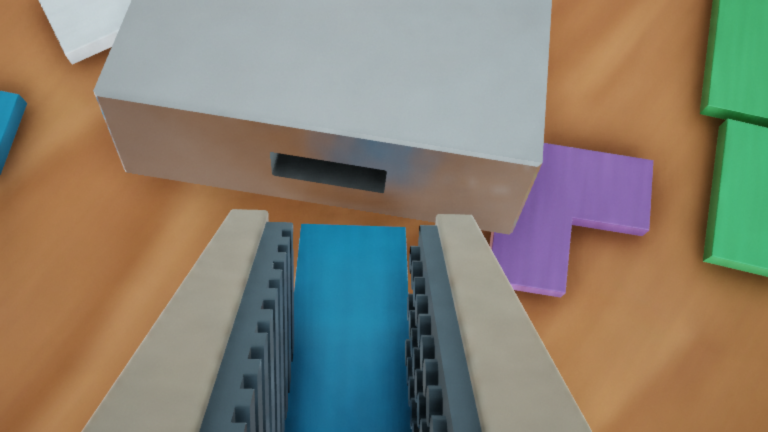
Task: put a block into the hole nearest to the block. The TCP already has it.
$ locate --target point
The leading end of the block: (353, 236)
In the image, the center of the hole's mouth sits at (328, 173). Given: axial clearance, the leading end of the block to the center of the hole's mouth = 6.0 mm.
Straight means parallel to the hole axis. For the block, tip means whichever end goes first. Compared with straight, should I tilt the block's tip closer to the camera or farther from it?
Closer to the camera.
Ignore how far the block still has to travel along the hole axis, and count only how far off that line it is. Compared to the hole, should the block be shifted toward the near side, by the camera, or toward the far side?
Toward the near side, 5.6 mm.
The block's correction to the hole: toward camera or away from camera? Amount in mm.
Toward camera, 5.6 mm.
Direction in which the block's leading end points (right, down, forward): [-0.01, -0.66, 0.75]
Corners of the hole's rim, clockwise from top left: (269, 151), (387, 170), (384, 193), (272, 175)
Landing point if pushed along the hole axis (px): (359, 200)
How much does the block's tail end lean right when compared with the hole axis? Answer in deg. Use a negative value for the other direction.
6
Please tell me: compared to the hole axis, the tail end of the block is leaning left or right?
Right
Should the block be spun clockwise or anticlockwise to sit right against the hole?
clockwise
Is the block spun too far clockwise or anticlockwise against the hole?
anticlockwise
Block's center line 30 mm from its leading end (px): (347, 413)
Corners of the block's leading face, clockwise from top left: (300, 222), (405, 226), (403, 249), (301, 245)
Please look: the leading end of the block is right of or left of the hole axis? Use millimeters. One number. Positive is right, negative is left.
5.2
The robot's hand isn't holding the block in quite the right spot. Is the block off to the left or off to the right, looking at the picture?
It's off to the right.
